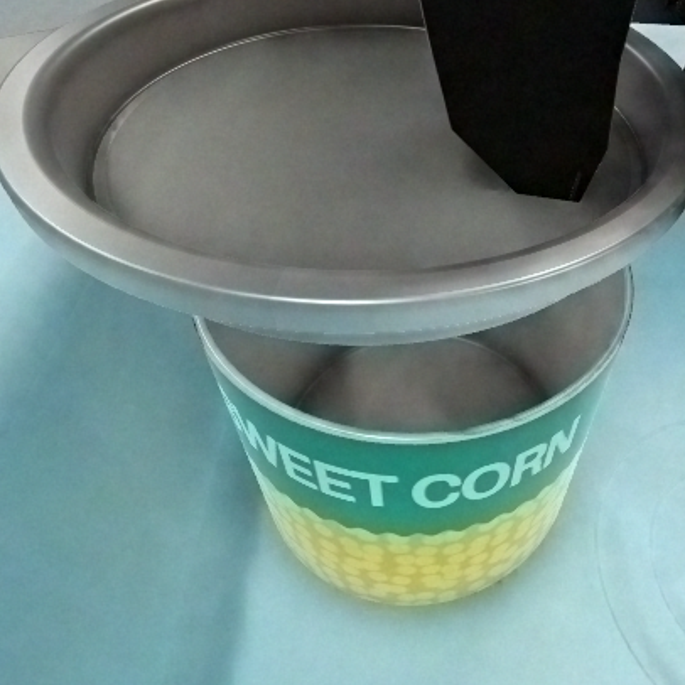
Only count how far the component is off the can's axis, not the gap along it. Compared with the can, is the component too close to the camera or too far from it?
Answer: Too close

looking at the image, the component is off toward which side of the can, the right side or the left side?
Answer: the left side

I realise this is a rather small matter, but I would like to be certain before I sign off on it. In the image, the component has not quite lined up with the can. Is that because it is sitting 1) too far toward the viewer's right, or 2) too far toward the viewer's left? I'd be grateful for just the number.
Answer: 2

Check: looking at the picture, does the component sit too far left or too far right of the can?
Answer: Too far left
